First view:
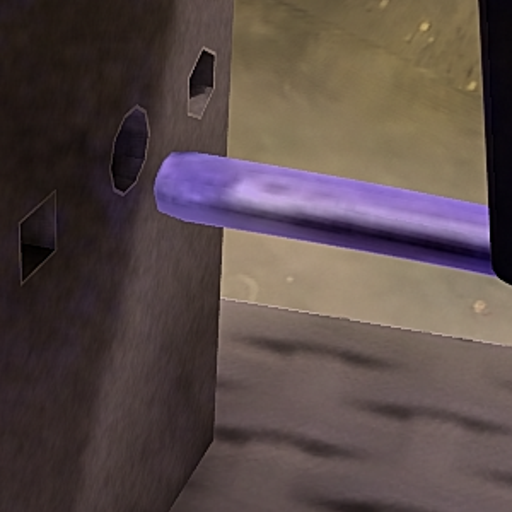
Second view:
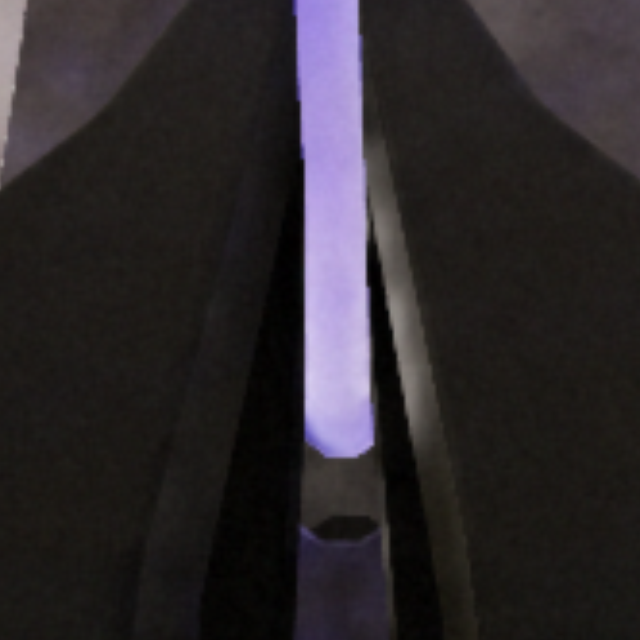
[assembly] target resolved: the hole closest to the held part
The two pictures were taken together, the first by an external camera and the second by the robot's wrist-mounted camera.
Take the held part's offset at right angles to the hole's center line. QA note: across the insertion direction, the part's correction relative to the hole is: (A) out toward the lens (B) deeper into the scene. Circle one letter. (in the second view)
A
